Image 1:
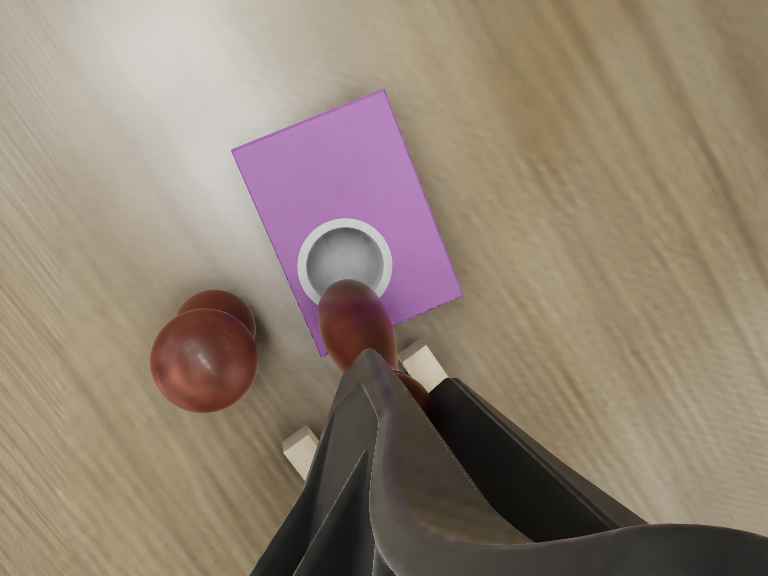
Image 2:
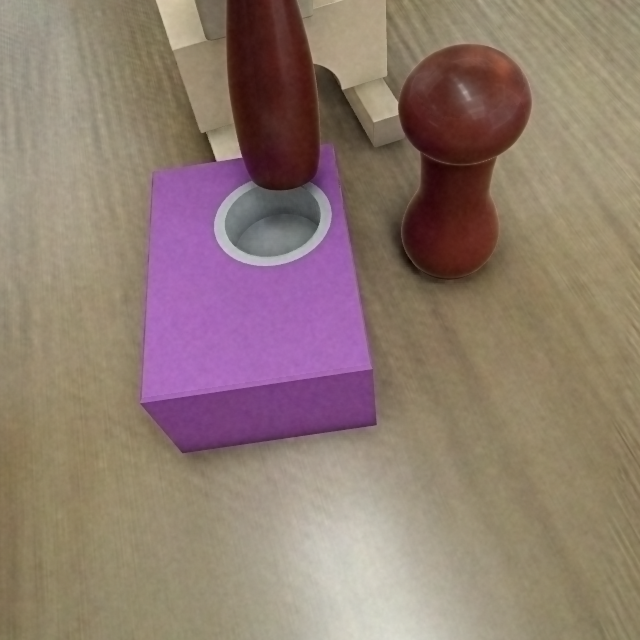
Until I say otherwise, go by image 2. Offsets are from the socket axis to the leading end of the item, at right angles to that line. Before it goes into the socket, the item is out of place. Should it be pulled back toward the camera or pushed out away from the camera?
Pulled back

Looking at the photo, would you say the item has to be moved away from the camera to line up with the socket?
No

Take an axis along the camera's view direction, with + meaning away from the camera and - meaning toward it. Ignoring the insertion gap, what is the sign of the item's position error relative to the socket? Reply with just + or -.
+

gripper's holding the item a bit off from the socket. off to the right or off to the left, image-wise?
to the right

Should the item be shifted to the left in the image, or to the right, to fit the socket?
It should be shifted to the left.

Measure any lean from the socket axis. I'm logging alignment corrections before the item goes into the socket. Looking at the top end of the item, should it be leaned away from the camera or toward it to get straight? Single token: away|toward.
toward

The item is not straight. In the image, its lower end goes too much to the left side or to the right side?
left

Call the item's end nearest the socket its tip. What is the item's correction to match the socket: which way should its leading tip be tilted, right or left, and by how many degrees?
Right, 4 degrees

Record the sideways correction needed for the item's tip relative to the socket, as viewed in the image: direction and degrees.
Right, 4°
